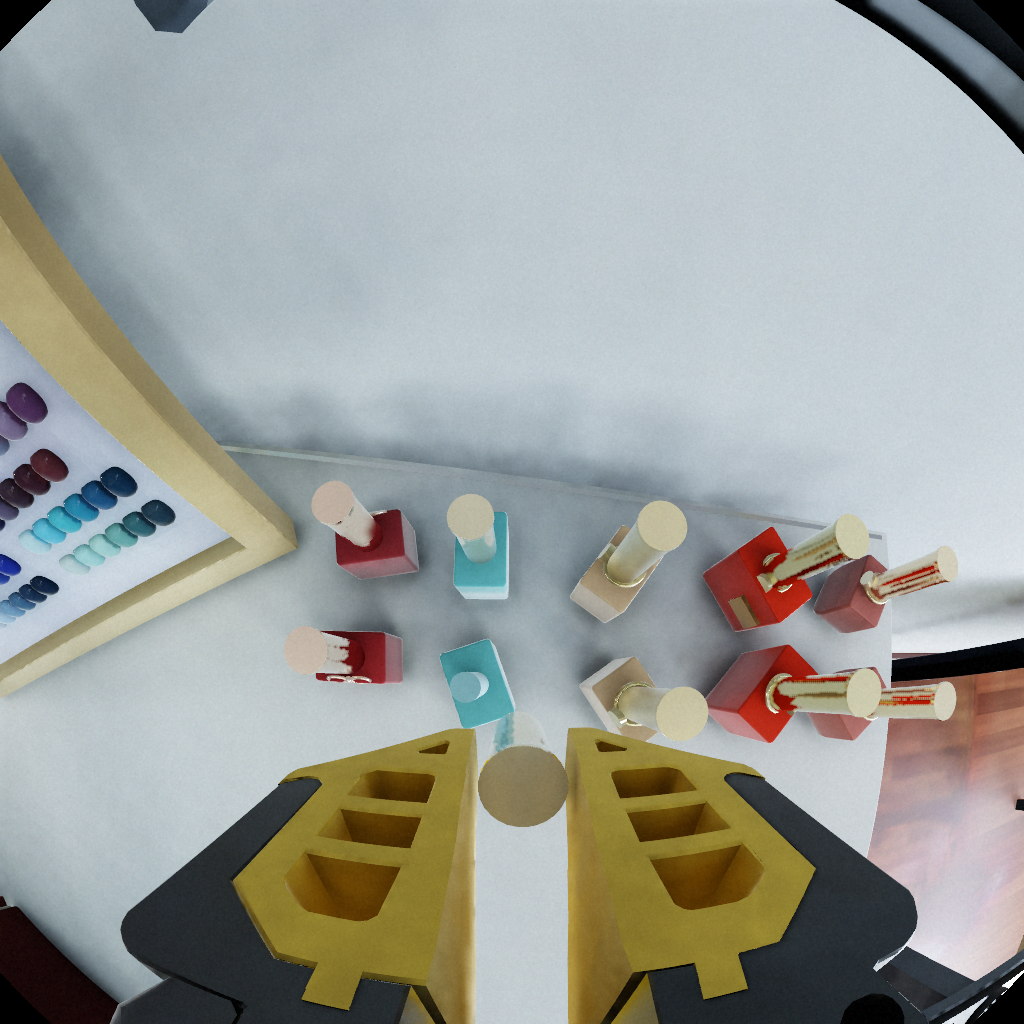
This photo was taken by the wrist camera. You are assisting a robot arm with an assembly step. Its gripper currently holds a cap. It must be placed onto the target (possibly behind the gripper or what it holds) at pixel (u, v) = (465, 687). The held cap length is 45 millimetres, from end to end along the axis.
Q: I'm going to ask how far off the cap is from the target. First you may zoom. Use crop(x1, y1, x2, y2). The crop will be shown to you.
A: crop(410, 640, 620, 850)
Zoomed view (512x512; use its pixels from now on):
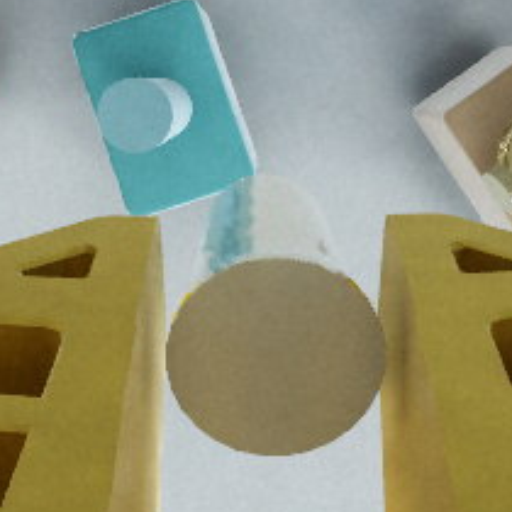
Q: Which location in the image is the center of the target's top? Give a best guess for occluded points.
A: (134, 115)
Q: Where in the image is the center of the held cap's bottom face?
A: (265, 231)
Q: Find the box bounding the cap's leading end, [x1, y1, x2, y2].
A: [204, 174, 325, 287]
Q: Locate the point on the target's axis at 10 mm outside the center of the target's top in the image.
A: (125, 117)
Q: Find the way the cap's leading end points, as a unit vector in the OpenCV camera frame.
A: [0.00, 0.26, 0.96]
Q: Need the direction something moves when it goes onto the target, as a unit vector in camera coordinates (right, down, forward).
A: [0.01, 0.33, 0.94]
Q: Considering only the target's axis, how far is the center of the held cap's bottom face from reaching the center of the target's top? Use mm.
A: Unclear when looking along the axis: probably 13 to 28 mm. A side view would settle it.
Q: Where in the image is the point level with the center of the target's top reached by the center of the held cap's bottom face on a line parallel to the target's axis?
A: (264, 211)
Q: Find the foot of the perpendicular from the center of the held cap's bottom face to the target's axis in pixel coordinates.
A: (115, 120)
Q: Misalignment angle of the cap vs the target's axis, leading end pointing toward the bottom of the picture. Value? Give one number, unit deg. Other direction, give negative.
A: -4
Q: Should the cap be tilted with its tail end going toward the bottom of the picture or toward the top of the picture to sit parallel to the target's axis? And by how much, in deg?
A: 4° up
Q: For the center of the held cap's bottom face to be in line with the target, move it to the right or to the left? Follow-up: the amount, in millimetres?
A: 15.7 mm left
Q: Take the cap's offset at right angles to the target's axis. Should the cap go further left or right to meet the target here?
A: left
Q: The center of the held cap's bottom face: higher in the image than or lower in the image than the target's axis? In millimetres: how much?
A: 11.7 mm lower
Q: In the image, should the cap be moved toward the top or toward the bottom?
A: Top
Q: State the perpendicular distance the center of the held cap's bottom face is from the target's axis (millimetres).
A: 19.6
